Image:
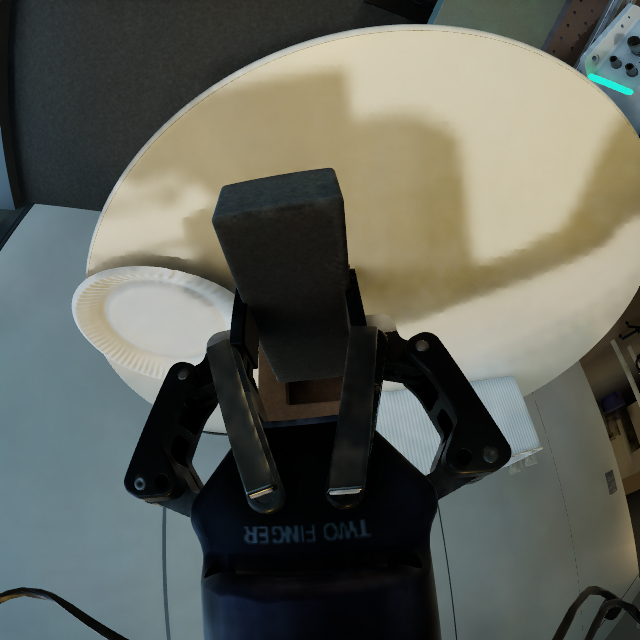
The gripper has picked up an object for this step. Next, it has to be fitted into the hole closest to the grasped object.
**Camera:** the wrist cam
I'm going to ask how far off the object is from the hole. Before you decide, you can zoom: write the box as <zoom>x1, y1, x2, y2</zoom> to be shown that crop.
<zoom>180, 130, 520, 470</zoom>
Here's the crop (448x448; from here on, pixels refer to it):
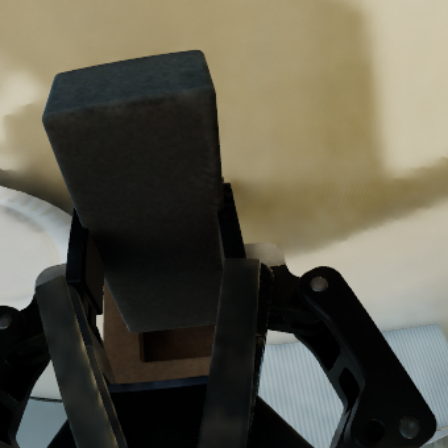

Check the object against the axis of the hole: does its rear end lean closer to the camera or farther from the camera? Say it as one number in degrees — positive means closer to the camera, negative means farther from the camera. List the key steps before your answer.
If it were straight, the object would be seen about 29° from end-on
It's seen about 32° from end-on
Its rear end leans 32 - 29 = 3° farther from the camera, so its leading end points closer to the camera
Answer: -3

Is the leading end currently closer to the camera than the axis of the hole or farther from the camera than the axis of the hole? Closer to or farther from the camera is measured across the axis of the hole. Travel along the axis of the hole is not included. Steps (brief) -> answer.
Leading end at [177, 305], hole at [184, 333]
Gap along the axis ≈ 28.7 mm
Pushed straight in, it lands at [182, 329]
Its miss has a component of 3.8 px farther from the camera
Scale that way ≈ 1.62 px/mm
Offset = 3.8 / 1.62 = 2.3 mm
Answer: farther

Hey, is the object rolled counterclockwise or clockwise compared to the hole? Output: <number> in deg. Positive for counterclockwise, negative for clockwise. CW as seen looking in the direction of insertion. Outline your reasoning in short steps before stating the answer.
Across its leading end, its midline runs from [129, 311] to [225, 298]
Matched to the hole, that would run from [129, 310] to [225, 299]
So it's rolled about 1° counterclockwise
Answer: 1
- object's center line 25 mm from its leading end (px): [170, 276]
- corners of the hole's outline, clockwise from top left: [137, 313], [227, 303], [235, 353], [139, 363]
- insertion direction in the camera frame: [0.09, 0.58, 0.81]
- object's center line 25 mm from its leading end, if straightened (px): [171, 279]
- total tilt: 3°
